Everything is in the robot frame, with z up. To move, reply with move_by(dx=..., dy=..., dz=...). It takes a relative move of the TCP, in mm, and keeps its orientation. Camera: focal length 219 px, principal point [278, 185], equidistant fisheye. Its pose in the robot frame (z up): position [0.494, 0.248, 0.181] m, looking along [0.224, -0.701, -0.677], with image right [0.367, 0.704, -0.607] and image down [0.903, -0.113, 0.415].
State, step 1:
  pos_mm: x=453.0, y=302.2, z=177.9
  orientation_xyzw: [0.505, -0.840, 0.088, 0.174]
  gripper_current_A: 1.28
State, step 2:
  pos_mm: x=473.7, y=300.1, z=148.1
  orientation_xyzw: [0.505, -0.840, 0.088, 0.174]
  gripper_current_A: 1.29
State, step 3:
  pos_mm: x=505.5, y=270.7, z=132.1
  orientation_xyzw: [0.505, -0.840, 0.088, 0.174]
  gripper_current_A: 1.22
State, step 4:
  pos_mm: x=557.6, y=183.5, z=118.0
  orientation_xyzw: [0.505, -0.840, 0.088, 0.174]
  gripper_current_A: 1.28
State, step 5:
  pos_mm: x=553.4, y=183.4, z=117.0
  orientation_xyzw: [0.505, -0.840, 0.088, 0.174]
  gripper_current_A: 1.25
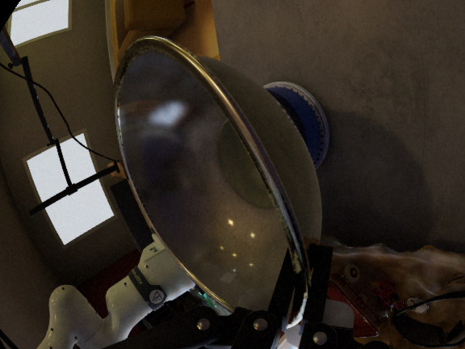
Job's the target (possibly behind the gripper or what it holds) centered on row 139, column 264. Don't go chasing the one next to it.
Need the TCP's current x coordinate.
553.4 mm
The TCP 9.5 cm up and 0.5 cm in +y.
move_by(dx=0.0, dy=5.0, dz=95.0)
